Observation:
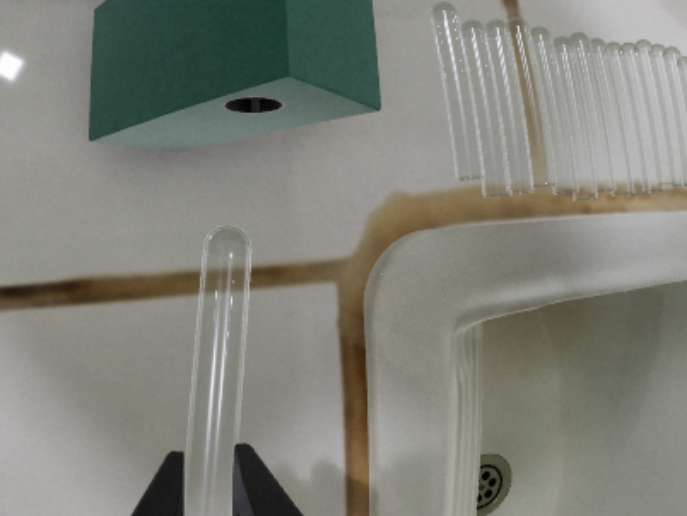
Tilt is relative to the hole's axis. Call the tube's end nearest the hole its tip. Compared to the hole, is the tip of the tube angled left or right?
Right.

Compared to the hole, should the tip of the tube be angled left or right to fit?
Left.

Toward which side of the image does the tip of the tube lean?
Right

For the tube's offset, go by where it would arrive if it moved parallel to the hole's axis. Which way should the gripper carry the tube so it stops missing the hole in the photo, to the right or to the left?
It should carry it to the right.

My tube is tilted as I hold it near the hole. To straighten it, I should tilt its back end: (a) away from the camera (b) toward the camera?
a
